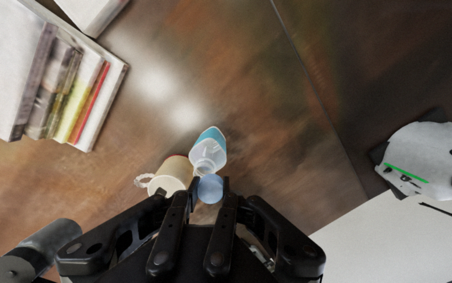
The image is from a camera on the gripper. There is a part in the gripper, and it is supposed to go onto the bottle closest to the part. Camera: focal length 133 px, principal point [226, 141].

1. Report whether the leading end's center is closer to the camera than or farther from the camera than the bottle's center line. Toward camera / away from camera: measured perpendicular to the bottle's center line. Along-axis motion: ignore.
Farther
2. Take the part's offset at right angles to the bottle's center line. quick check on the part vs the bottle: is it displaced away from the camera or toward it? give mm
away from the camera, 5.2 mm
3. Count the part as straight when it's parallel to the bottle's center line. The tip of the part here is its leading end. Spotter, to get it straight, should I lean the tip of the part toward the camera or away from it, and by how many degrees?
Toward the camera, 12°
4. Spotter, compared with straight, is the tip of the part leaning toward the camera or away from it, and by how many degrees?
Away from the camera, 12°
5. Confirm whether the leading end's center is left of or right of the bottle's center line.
Right
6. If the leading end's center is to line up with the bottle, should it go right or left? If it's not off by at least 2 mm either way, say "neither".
Left
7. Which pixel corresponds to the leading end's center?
[211, 185]
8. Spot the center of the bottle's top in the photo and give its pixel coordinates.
[203, 174]
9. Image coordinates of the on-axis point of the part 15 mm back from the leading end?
[210, 191]
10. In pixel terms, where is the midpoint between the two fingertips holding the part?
[211, 183]
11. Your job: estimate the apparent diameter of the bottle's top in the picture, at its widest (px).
21 px
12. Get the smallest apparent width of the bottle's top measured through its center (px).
18 px
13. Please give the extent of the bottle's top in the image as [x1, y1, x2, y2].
[192, 165, 213, 183]
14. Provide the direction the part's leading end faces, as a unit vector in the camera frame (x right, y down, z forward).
[-0.02, -0.11, 0.99]
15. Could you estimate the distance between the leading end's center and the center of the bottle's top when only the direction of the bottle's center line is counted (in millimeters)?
11.3 mm
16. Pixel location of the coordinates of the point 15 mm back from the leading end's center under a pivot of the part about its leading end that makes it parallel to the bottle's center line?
[210, 193]
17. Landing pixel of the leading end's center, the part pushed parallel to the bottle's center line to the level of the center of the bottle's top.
[212, 180]
